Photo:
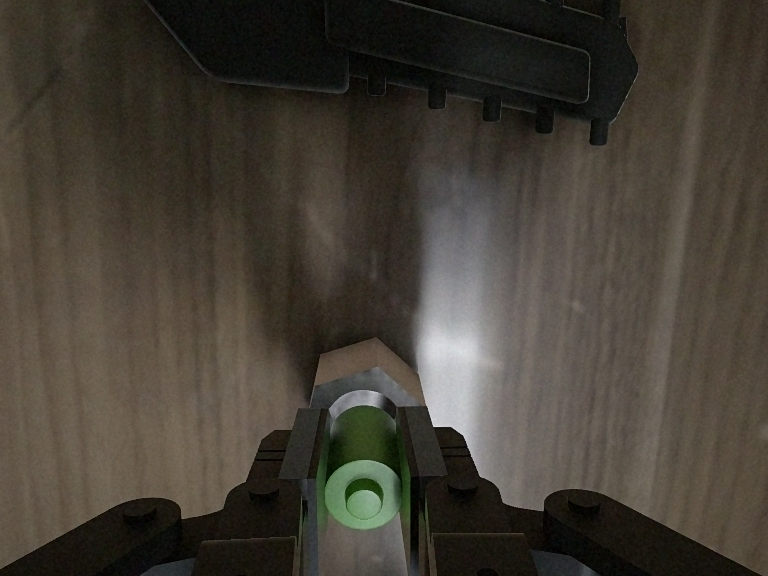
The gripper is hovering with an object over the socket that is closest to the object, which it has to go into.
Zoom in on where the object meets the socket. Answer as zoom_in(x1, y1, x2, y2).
zoom_in(230, 356, 450, 576)
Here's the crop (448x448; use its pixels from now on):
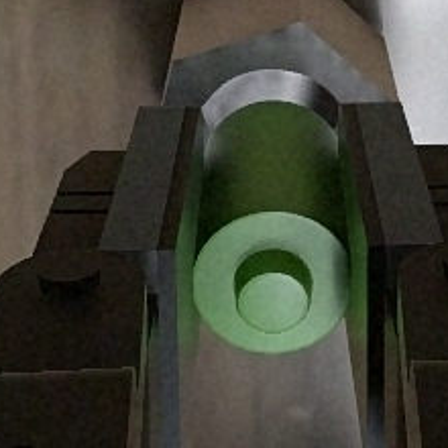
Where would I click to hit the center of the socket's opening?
(272, 145)
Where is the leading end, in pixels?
(273, 162)
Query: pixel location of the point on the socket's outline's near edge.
(272, 68)
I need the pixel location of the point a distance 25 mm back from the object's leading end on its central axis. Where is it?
(273, 286)
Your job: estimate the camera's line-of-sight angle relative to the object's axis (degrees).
29 degrees
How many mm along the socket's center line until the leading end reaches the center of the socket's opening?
3.9 mm
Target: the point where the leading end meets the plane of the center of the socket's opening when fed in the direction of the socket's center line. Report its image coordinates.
(273, 148)
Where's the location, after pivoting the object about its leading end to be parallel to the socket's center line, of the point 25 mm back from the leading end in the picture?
(273, 267)
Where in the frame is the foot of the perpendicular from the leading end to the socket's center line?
(272, 158)
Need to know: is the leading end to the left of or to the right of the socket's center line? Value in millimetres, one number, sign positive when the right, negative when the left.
0.2
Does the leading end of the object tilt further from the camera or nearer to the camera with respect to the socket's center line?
nearer
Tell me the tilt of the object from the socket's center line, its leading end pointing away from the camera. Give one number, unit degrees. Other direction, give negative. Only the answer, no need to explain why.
-5
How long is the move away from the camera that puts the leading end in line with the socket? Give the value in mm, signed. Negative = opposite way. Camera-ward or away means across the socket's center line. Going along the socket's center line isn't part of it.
-0.4
